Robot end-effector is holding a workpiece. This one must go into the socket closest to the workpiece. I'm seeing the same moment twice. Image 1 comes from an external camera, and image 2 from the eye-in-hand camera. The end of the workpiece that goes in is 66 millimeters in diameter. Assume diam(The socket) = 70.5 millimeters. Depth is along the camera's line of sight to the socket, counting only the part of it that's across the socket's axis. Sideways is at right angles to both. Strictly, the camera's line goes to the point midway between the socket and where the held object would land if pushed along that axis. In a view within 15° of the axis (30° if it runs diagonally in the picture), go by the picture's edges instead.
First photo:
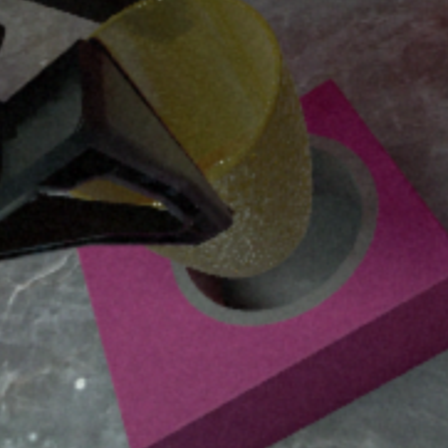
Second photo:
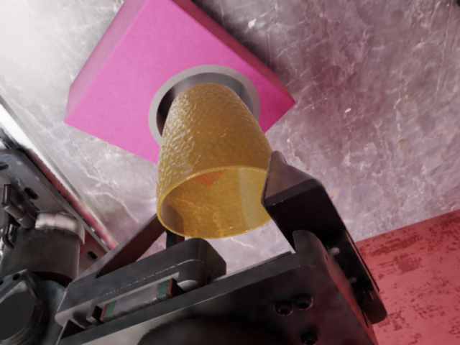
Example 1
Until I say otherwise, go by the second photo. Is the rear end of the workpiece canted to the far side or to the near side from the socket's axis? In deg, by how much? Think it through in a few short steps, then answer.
If it were straight, the workpiece would be seen about 35° from end-on
It's seen about 42° from end-on
Its rear end leans 42 - 35 = 7° to the far side, so its leading end points to the near side
So: far side, 7°

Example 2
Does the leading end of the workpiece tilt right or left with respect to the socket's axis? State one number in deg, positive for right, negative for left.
+6

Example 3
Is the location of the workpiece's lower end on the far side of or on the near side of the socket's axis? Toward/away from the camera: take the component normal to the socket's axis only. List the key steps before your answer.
The second photo: leading end at (206, 111), socket at (206, 117)
The first photo: leading end at (245, 215), socket at (268, 223)
Let g be the gap along the axis, d the offset away from the second photo's camera, and s the offset to the right in the second photo
s ≈ 1.4 mm
In the second photo it looks -4.3 mm out along the axis: 0.59 g + 0.8 d = -4.3
In the first photo it looks 7.1 mm out along the axis: 0.63 g - 0.5 d + 0.59 s = 7.1
Solving: g = 3.6 mm, d = -8.0 mm
So: near side
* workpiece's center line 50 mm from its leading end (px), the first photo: (194, 146)
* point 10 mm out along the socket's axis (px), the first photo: (257, 208)
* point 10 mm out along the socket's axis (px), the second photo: (209, 126)
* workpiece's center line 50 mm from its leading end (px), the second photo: (216, 166)
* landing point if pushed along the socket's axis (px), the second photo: (205, 108)
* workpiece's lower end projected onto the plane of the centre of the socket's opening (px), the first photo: (249, 220)

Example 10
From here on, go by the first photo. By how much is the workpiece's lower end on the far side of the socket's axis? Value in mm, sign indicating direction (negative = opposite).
+6.3

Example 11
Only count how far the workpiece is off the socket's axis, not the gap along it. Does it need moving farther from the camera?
No.

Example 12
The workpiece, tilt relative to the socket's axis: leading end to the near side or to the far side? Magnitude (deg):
far side, 9°

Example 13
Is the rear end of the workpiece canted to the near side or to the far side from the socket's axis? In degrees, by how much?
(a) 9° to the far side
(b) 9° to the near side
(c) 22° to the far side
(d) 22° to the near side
b
